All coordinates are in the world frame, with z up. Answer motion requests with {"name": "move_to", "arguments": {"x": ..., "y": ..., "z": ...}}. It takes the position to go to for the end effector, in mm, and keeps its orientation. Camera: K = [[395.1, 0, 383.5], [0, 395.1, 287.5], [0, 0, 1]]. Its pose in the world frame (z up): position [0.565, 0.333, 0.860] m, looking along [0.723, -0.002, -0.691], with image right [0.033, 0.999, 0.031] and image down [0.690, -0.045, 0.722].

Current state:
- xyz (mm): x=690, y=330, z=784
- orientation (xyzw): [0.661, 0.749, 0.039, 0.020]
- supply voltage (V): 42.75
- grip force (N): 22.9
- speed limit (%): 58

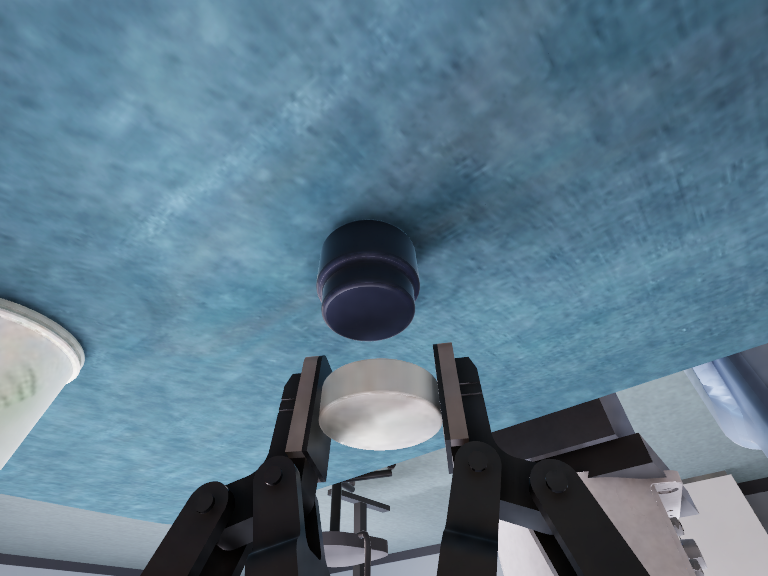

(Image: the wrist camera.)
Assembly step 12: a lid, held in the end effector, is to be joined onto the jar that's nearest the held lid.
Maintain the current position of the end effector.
{"name": "move_to", "arguments": {"x": 690, "y": 330, "z": 784}}
